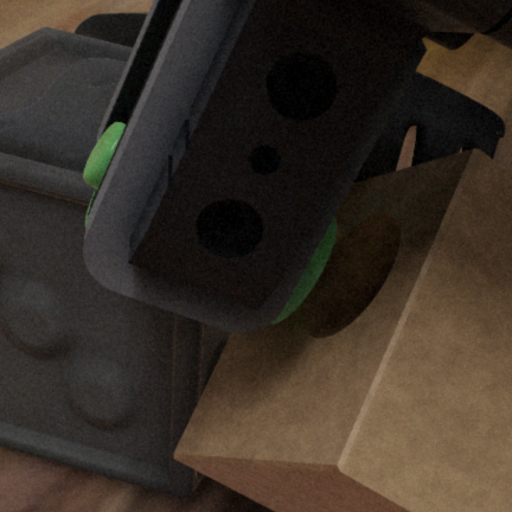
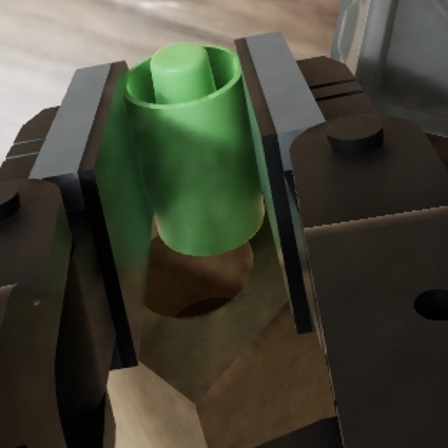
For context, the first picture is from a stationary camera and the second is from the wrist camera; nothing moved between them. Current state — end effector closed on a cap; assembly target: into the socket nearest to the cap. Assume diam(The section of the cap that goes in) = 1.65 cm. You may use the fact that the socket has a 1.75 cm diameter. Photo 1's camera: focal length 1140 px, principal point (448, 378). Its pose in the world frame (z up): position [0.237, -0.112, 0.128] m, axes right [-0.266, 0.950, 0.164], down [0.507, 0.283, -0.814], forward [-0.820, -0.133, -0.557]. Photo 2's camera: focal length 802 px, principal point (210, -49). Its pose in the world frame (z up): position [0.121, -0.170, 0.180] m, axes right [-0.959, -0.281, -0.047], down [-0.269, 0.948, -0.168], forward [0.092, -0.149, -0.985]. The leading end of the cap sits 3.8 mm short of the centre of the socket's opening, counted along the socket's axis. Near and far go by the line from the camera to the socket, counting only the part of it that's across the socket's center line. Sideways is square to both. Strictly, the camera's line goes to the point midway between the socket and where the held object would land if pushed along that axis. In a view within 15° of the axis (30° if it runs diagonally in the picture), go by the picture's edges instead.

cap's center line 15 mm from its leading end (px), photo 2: (193, 130)
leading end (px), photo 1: (299, 267)
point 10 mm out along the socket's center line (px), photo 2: (177, 212)
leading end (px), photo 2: (211, 218)

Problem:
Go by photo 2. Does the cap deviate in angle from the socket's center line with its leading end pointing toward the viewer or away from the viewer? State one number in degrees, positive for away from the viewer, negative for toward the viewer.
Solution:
-4

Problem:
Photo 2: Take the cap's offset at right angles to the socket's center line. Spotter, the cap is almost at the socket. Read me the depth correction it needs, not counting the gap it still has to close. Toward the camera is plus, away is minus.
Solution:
+3.9 mm

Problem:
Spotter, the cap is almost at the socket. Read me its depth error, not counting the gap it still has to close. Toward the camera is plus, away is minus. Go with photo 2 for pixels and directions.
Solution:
-3.9 mm
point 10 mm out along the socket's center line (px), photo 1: (285, 229)

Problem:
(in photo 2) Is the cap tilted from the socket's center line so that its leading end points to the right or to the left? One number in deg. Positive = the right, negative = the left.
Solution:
-2
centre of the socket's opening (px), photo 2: (192, 265)
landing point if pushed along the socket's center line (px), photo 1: (322, 283)

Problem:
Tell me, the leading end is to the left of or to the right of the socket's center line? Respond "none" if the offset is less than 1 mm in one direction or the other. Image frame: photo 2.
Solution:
right

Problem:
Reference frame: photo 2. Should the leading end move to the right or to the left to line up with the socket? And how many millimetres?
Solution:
left, 4.3 mm
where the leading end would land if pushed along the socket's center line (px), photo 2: (216, 237)
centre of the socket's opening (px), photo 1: (350, 274)

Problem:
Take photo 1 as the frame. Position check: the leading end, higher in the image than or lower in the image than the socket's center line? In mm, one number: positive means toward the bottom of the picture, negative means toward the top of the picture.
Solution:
2.8

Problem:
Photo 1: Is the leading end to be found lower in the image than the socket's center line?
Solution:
yes
